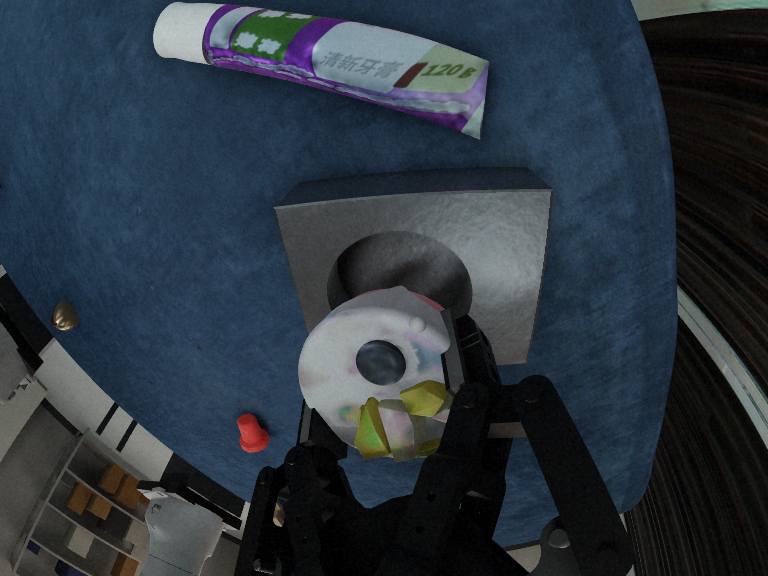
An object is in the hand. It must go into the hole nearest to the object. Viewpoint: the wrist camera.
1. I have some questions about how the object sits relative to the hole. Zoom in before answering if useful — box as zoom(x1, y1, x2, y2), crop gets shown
zoom(210, 120, 610, 520)
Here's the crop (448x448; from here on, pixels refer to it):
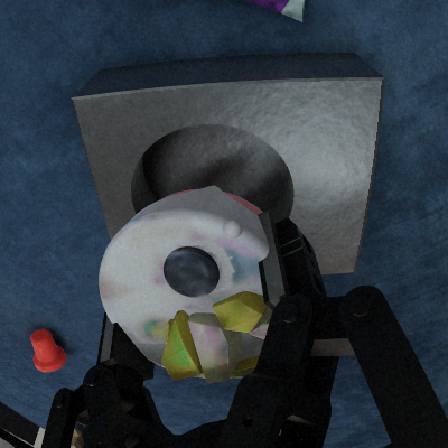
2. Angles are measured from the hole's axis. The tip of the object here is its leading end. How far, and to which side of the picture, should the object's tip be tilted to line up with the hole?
10.4° to the left
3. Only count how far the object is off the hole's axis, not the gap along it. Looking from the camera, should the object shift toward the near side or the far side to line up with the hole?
Near side
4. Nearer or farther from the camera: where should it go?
nearer
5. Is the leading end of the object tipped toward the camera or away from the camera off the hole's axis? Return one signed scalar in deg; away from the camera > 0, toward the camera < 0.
14.4
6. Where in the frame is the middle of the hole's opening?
[211, 199]
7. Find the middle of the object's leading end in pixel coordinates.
[208, 266]
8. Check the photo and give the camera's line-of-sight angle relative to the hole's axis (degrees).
35.1°
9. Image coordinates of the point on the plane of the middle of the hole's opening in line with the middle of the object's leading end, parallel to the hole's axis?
[211, 227]
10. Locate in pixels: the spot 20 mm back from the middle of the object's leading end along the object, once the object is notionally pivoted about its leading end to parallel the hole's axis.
[205, 304]
